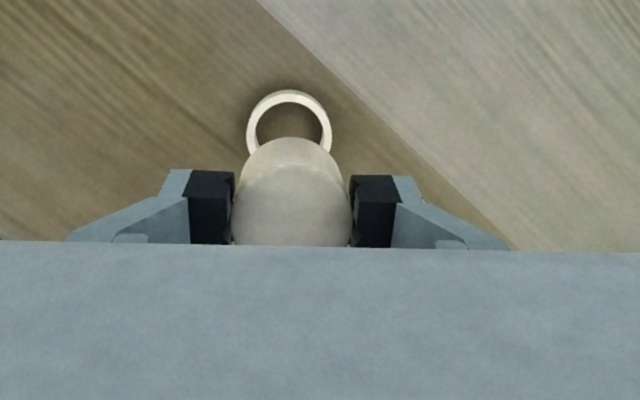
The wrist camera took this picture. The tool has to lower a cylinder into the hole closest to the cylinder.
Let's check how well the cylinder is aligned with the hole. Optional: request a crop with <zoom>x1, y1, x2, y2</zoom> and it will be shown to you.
<zoom>130, 20, 430, 320</zoom>
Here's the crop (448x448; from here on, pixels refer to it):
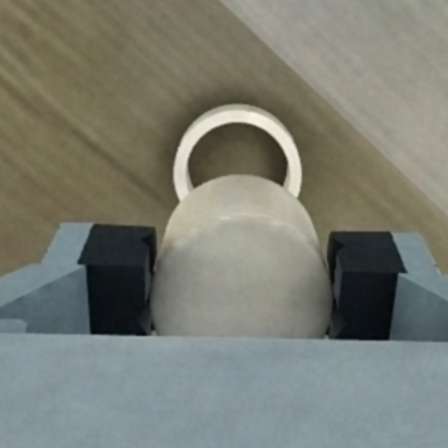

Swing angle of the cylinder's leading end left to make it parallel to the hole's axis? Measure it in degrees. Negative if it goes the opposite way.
-0.7

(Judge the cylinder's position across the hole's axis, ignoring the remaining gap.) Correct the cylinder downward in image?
Yes

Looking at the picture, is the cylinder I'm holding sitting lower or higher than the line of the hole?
higher

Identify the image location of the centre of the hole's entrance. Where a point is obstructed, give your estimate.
[237, 175]

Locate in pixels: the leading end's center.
[240, 247]

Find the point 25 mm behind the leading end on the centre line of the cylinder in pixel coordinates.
[241, 295]

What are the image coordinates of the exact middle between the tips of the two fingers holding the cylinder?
[242, 263]

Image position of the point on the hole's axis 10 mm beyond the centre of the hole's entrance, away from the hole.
[237, 182]

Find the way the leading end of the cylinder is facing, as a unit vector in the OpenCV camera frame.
[-0.06, -0.33, 0.94]

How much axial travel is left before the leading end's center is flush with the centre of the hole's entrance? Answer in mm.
Hard to tell when looking along the axis: probably 84 to 109 mm. A side view would help.

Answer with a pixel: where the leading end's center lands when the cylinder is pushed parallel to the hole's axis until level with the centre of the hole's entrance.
[241, 151]

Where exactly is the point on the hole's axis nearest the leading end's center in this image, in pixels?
[234, 285]

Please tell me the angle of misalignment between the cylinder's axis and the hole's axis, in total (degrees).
0.7 degrees
